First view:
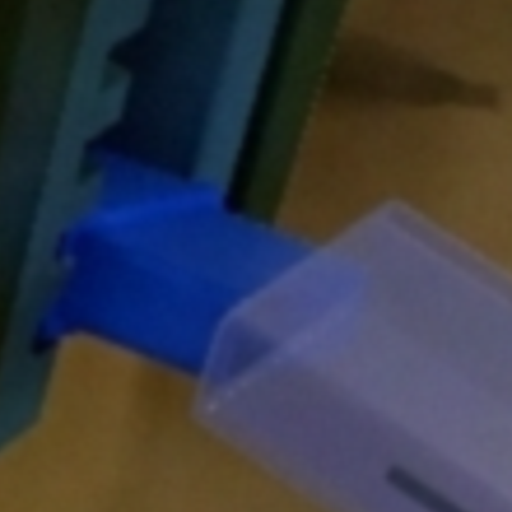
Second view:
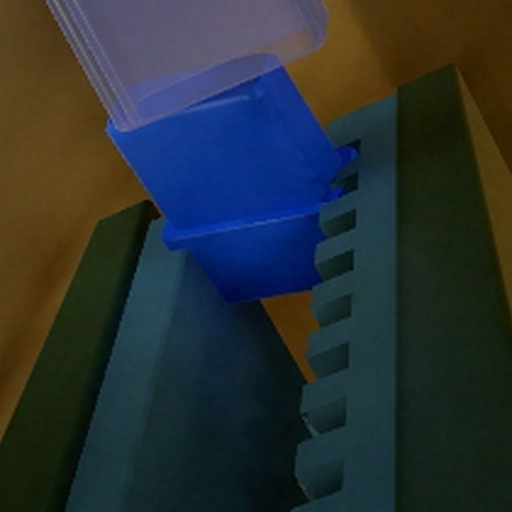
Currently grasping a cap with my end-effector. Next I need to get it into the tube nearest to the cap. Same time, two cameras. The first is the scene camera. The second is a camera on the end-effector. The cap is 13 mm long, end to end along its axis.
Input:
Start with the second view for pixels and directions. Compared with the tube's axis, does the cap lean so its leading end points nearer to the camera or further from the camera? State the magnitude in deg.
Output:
13° nearer
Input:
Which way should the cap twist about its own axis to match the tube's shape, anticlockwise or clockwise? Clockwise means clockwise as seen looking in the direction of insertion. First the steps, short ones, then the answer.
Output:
Across its leading end, its midline runs from [109, 107] to [268, 68]
Matched to the tube, that would run from [103, 126] to [272, 49]
So it's rolled about 19° anticlockwise
Answer: clockwise
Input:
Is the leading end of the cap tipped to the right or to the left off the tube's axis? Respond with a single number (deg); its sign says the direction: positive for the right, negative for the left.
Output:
-4
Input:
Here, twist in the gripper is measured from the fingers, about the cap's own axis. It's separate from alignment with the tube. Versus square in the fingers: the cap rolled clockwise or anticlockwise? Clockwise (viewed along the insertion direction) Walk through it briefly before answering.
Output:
Across its leading end, its midline runs from [109, 107] to [268, 68]
Square in the fingers, that would run from [103, 125] to [272, 50]
So it's rolled about 18° anticlockwise
Answer: anticlockwise
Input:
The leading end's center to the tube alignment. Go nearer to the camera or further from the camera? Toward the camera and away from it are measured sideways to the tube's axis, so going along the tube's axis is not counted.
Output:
nearer
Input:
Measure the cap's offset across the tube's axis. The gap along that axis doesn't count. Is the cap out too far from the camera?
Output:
Yes
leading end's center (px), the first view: [299, 327]
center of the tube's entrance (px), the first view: [293, 306]
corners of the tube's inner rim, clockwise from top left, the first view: [224, 322], [386, 208], [358, 290], [198, 404]
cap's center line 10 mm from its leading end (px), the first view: [77, 239]
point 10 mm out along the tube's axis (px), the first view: [75, 159]
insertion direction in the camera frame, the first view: [0.73, 0.60, -0.34]
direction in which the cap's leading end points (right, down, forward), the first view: [0.75, 0.43, -0.51]
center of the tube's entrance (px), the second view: [225, 74]
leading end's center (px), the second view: [186, 88]
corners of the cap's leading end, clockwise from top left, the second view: [119, 84], [277, 45], [259, 93], [98, 130]
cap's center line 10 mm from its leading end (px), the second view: [279, 229]
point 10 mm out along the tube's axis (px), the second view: [317, 250]
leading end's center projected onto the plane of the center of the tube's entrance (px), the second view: [178, 73]
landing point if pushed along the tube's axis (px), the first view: [318, 340]
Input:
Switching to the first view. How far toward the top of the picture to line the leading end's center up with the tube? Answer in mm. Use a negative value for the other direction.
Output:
0.5
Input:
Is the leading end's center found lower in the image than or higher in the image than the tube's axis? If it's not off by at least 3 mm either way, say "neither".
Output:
neither
